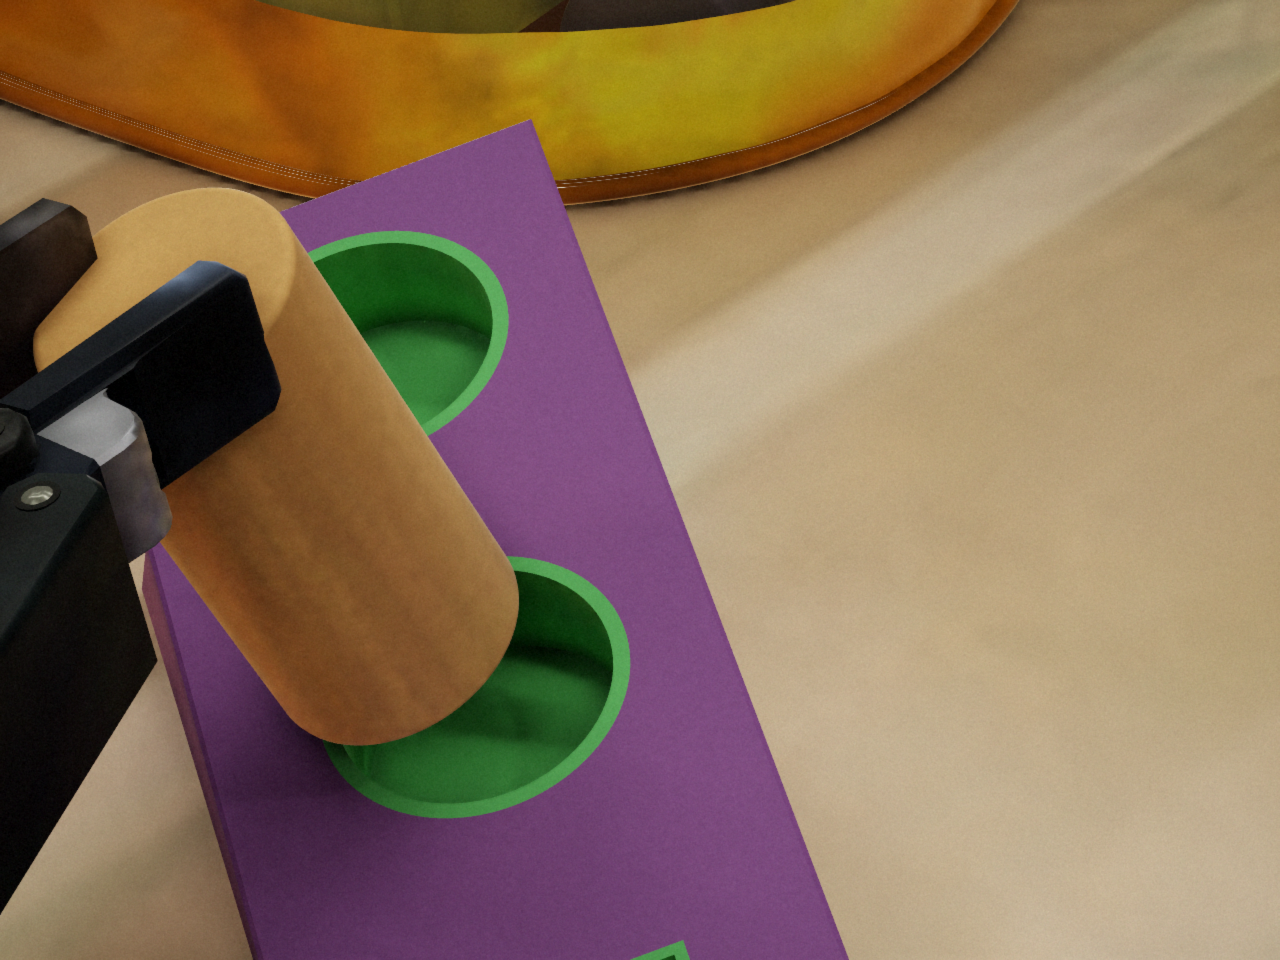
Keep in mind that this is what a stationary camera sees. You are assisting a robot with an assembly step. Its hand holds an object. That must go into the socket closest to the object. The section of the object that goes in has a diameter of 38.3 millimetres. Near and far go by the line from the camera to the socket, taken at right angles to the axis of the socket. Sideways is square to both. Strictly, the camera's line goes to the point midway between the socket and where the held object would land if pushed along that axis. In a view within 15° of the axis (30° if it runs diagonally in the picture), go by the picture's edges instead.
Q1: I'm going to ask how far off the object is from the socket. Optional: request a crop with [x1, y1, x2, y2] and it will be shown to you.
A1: [0, 270, 690, 960]
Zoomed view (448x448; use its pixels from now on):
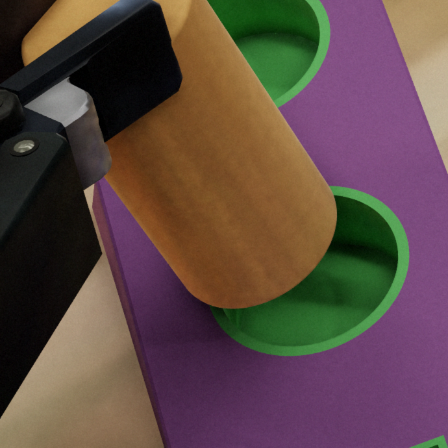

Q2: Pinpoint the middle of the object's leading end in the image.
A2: [258, 238]

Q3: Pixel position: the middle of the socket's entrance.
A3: [307, 269]

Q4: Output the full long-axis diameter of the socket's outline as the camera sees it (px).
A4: 186 px

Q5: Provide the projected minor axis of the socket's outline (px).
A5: 143 px

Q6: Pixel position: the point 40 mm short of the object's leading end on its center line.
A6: [178, 125]

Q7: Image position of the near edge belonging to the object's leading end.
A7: [283, 297]

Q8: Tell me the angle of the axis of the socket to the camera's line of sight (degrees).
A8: 40°

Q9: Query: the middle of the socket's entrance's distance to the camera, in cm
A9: 66.9 cm

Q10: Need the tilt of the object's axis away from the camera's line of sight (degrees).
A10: 46°

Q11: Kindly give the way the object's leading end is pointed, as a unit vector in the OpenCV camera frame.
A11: [0.38, 0.61, 0.70]

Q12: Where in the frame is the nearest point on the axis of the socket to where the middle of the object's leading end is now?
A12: [295, 242]

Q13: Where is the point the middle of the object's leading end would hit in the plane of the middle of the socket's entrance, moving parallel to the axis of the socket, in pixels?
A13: [270, 265]

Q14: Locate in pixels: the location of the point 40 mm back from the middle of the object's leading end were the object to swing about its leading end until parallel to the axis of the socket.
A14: [206, 121]

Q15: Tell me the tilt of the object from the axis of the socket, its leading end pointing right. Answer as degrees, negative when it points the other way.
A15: 8

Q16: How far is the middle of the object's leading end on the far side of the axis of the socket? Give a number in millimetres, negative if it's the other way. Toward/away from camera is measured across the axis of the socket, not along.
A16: 5

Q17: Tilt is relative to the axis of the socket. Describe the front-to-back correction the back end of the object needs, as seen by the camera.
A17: Leaning toward the camera

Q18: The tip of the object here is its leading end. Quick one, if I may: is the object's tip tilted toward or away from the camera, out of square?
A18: Toward

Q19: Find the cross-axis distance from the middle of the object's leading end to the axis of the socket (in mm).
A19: 9 mm
